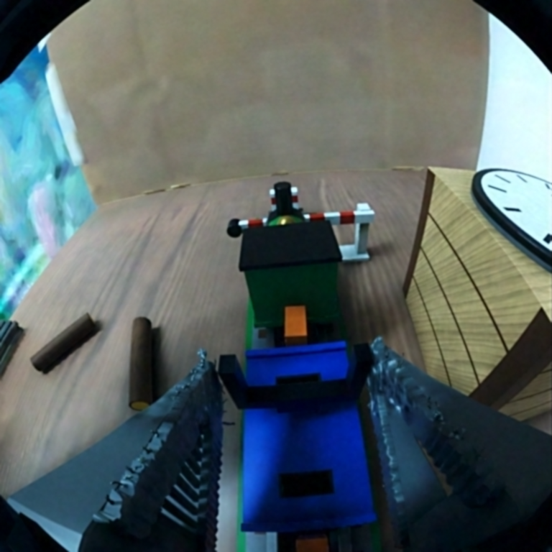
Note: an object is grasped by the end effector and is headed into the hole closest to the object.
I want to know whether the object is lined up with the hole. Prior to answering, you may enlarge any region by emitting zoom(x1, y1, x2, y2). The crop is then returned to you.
zoom(220, 340, 370, 490)
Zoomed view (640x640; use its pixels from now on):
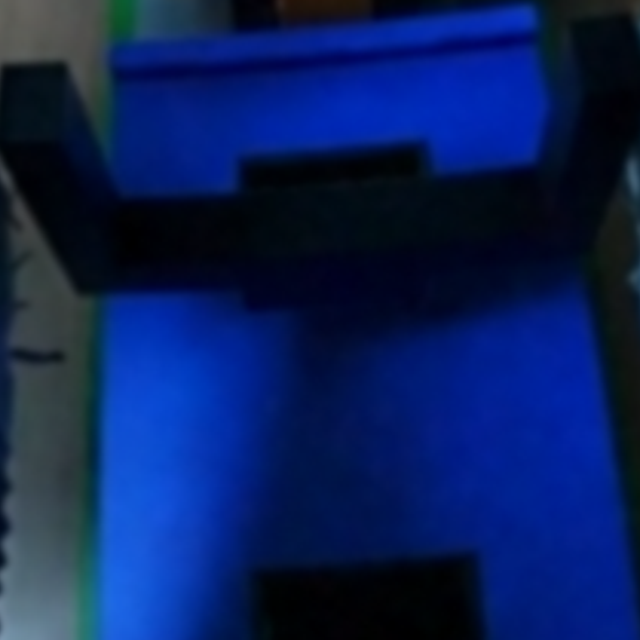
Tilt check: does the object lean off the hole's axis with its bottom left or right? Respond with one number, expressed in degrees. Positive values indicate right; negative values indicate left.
0
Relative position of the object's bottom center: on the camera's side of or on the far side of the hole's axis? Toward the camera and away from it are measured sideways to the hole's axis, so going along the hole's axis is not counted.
camera's side
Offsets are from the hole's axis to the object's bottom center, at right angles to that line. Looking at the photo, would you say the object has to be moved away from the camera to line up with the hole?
Yes
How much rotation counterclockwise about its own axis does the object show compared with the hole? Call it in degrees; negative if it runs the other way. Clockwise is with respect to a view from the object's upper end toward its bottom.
0
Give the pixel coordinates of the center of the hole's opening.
(335, 190)
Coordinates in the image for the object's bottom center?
(335, 281)
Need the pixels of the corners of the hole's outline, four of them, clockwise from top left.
(245, 162), (420, 147), (429, 217), (247, 233)
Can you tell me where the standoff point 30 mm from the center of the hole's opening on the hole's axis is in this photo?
(324, 62)
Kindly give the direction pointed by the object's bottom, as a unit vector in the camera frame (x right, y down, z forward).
[0.10, 0.75, 0.65]
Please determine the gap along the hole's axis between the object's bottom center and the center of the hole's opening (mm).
6.8 mm
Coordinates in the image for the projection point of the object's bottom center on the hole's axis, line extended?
(333, 165)
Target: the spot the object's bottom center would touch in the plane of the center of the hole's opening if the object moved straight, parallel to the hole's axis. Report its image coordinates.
(337, 302)
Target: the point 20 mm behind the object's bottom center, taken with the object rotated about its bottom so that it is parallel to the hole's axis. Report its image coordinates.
(328, 207)
